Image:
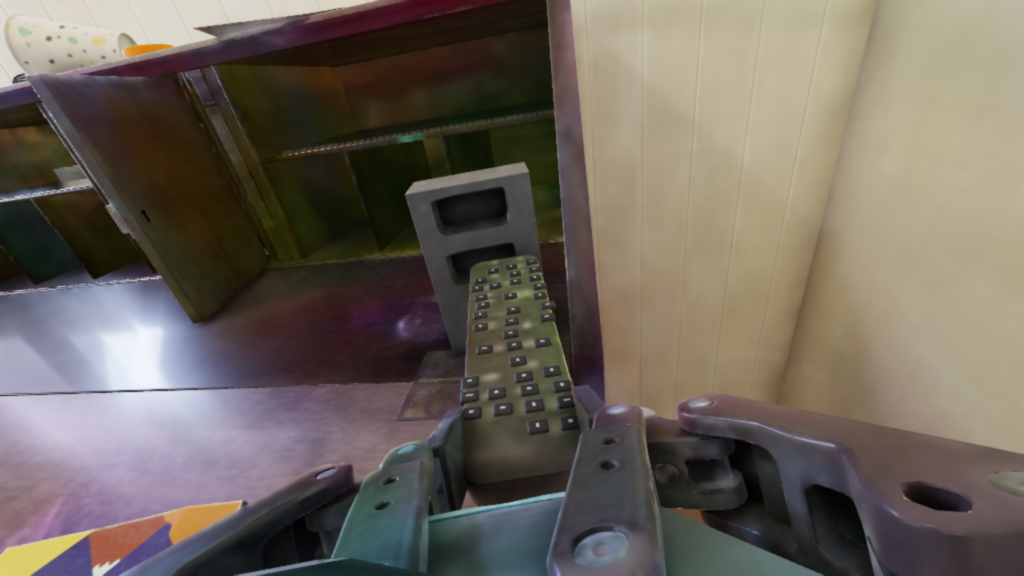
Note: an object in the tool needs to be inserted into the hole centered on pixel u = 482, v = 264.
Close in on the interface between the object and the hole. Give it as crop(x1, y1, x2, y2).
crop(370, 220, 670, 520)
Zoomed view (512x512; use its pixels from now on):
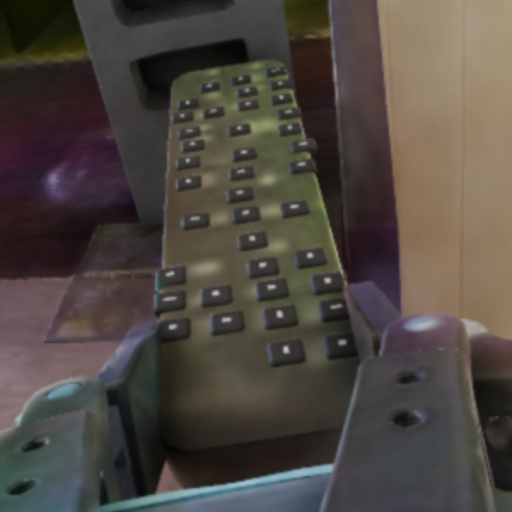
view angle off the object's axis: 29°
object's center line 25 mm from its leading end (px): (234, 121)
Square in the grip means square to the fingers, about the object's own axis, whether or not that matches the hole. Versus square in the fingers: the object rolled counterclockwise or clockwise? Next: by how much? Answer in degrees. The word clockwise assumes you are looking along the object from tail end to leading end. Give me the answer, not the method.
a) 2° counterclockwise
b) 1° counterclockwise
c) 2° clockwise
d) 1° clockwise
c
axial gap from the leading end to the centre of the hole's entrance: 12.5 mm
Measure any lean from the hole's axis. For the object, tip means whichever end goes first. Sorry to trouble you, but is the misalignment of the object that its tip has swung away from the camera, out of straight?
No
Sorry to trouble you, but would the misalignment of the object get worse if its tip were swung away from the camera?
No
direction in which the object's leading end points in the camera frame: [-0.07, -0.52, 0.85]
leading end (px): (230, 85)
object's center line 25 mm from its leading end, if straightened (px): (234, 117)
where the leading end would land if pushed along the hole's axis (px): (229, 71)
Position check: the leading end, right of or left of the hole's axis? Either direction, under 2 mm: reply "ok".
right
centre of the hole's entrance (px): (192, 76)
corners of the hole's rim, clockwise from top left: (127, 58), (244, 37), (254, 94), (142, 113)
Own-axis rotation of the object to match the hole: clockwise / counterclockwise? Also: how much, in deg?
1° counterclockwise
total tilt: 3°
